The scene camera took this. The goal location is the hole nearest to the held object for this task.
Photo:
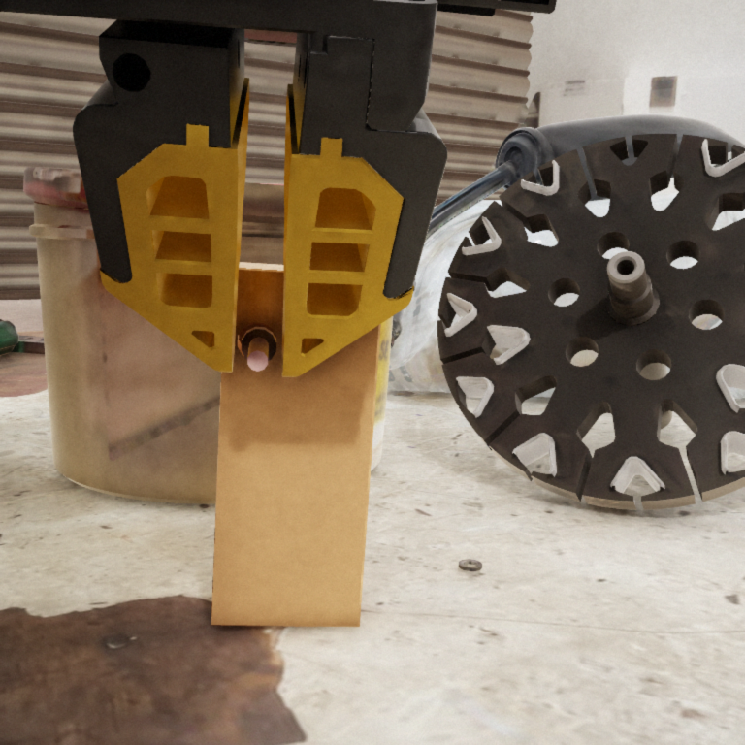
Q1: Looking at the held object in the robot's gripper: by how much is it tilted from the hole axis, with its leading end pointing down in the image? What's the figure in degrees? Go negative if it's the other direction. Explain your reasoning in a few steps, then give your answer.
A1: Leading end at (259,343)
10 mm back along its center line: (258,352)
If it were straight, that would be at (258,350)
The difference has a component of 2.7 px down in the image
At about 4.41 px/mm, that's 2.7 / 4.41 = 0.6 mm
Its back end leans asin(0.6 / 10) = 3° that way, so its leading end points up in the image
Final answer: -3
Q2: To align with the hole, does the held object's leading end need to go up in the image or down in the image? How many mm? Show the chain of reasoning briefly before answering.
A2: Leading end at (259,343), hole at (256,341)
Gap along the axis ≈ 2.7 mm
Pushed straight in, it lands at (259,342)
Its miss has a component of 0.4 px down in the image
Scale that way ≈ 4.16 px/mm
Offset = 0.4 / 4.16 = 0.1 mm
Final answer: Up, 0.1 mm
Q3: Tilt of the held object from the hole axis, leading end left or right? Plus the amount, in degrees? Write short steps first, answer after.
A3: Leading end at (259,343)
10 mm back along its center line: (258,352)
If it were straight, that would be at (258,350)
The difference has a component of 0.1 px right
At about 4.5 px/mm, that's 0.1 / 4.5 = 0.0 mm
Its back end leans asin(0.0 / 10) = 0° that way
Final answer: 0 deg
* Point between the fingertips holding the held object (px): (258,361)
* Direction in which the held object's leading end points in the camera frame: [-0.12, -0.24, 0.96]
